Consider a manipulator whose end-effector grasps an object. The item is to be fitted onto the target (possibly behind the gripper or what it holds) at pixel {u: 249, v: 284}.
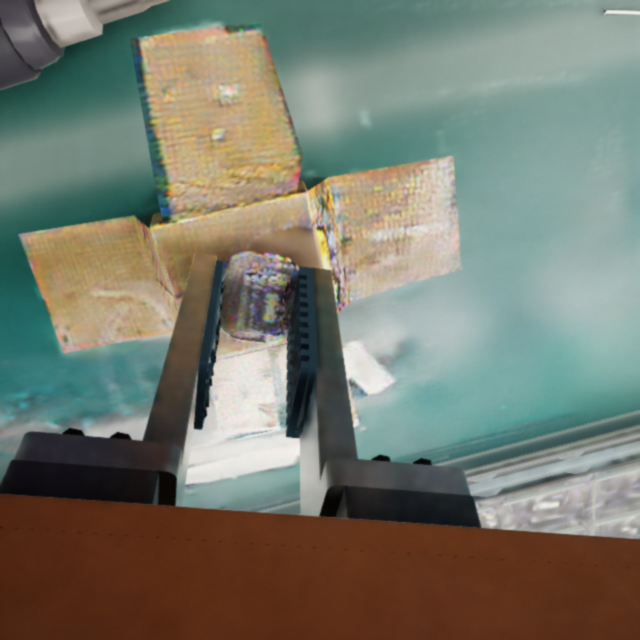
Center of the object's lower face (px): (259, 298)
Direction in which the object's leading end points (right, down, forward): [-0.06, -0.53, 0.84]
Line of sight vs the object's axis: 30.3°
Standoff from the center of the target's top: 10.0 mm
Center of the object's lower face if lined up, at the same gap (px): (250, 299)
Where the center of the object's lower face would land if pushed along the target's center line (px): (257, 282)
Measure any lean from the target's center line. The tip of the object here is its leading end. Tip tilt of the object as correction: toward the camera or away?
As correction, the tip should be tilted 2.3° away from the camera.
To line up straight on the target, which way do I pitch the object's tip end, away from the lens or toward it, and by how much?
Away from the lens, 2.3°
